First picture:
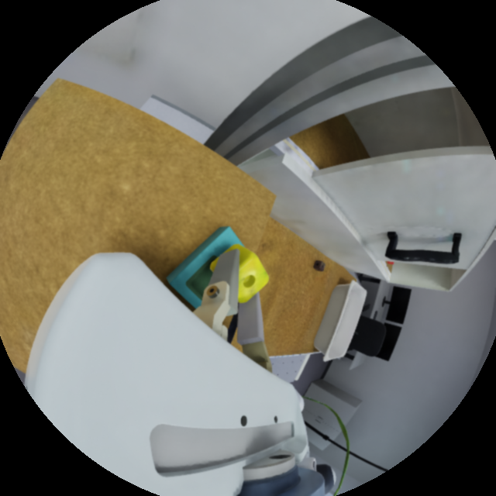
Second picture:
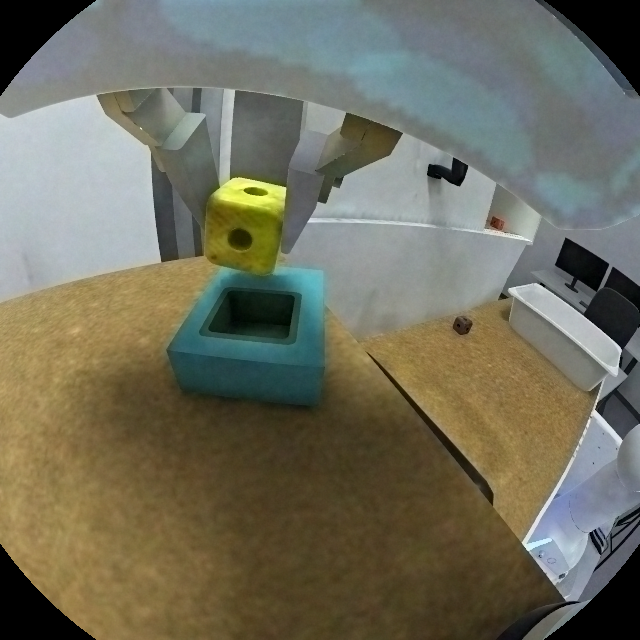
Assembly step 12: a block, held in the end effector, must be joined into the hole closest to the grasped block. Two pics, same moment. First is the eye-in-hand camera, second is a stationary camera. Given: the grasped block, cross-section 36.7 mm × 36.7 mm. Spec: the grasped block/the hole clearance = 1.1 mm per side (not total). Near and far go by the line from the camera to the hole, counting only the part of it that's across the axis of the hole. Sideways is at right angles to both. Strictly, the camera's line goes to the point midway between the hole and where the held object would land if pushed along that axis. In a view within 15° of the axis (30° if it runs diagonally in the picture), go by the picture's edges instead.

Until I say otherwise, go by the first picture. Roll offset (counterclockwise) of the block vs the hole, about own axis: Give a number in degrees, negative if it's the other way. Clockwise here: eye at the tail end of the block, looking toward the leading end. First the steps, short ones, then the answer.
Across its leading end, its midline runs from (217, 276) to (243, 254)
Matched to the hole, that would run from (217, 277) to (243, 254)
So it's rolled about 1° clockwise
Final answer: -1
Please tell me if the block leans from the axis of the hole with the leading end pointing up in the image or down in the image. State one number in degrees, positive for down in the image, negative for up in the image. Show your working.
Leading end at (230, 265)
30 mm back along its center line: (245, 278)
If it were straight, that would be at (246, 270)
The difference has a component of 7.0 px down in the image
At about 1.13 px/mm, that's 7.0 / 1.13 = 6.2 mm
Its tail end leans asin(6.2 / 30) = 12° that way, so its leading end points up in the image
Final answer: -12
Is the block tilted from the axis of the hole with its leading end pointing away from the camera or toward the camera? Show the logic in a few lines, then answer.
If it were straight, the block would be seen about 29° from end-on
It's seen about 35° from end-on
Its tail end leans 35 - 29 = 6° away from the camera, so its leading end points toward the camera
Final answer: toward
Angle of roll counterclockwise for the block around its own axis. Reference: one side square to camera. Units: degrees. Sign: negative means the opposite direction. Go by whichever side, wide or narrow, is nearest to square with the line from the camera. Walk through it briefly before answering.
Across its leading end, its midline runs from (217, 276) to (243, 254)
Square to the camera, that would run from (219, 278) to (242, 252)
So it's rolled about 11° clockwise
Final answer: -11
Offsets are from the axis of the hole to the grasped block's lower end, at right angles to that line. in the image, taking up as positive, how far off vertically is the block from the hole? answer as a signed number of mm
+24.9 mm
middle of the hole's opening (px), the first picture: (212, 282)
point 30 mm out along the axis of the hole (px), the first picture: (224, 290)
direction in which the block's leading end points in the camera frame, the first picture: [-0.52, -0.30, 0.80]
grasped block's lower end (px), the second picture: (246, 253)
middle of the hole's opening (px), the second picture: (254, 311)
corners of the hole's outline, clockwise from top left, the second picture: (229, 290), (295, 295), (288, 339), (206, 331)
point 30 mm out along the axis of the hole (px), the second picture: (253, 256)
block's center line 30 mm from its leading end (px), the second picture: (253, 203)
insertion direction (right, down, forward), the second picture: [-0.10, 0.81, 0.58]
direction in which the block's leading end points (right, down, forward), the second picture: [-0.27, 0.68, 0.68]
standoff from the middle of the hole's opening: 21.7 mm
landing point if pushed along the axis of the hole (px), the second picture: (247, 288)
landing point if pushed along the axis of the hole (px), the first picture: (221, 262)
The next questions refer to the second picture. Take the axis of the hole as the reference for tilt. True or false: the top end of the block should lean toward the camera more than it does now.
False
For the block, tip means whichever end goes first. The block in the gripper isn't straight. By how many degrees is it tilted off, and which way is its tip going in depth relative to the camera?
11°, tip away from the camera
